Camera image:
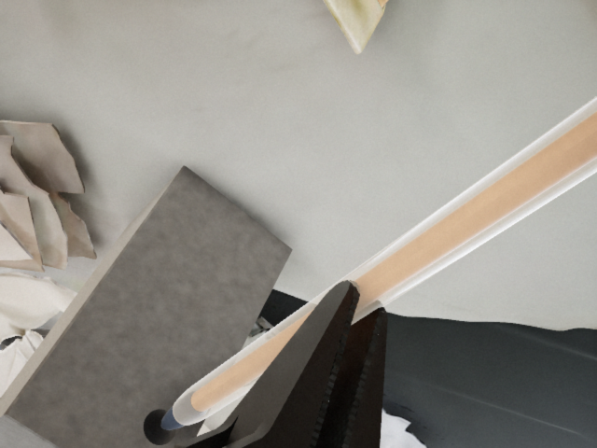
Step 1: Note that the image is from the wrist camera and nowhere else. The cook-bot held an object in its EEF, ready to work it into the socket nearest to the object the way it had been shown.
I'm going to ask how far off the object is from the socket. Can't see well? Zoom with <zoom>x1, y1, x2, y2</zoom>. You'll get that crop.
<zoom>120, 338, 230, 448</zoom>
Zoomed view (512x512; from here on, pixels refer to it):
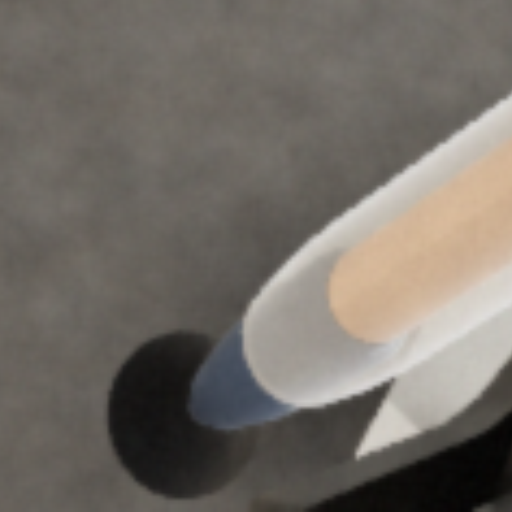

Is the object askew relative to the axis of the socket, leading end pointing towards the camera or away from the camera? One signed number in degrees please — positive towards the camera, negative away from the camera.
+5.6

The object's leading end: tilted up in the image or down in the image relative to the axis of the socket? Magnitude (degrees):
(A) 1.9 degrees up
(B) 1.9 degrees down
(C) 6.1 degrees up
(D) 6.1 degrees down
D

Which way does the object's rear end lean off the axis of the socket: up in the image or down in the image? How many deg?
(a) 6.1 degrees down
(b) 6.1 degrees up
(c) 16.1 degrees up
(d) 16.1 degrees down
b

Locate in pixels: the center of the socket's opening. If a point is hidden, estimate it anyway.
(185, 414)

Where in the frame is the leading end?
(202, 409)

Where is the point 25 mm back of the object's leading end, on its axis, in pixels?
(436, 252)

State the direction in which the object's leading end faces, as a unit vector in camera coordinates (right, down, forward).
[-0.57, 0.49, 0.66]

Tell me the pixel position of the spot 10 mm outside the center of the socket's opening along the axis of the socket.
(262, 383)

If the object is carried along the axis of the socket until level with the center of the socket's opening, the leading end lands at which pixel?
(180, 417)
